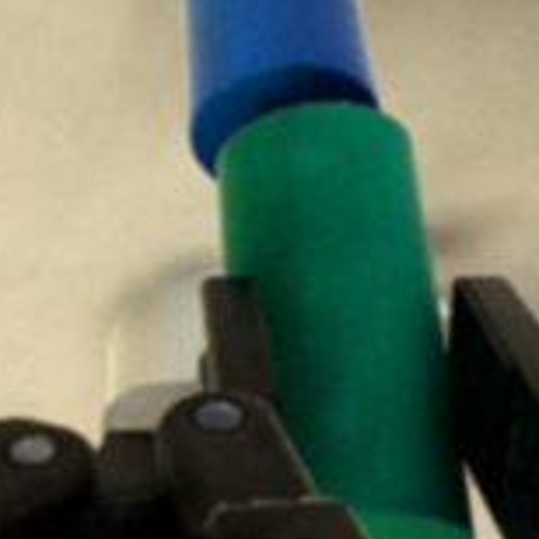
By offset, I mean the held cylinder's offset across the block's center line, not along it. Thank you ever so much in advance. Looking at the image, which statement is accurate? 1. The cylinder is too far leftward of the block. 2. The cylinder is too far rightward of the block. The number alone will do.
2
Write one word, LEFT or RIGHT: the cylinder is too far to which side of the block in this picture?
RIGHT
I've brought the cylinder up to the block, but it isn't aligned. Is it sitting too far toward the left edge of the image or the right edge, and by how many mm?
The right edge, 3.8 mm
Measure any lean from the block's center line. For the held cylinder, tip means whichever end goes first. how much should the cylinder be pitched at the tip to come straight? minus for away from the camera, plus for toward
-10°
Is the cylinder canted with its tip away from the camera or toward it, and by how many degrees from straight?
Tip toward the camera, 10°
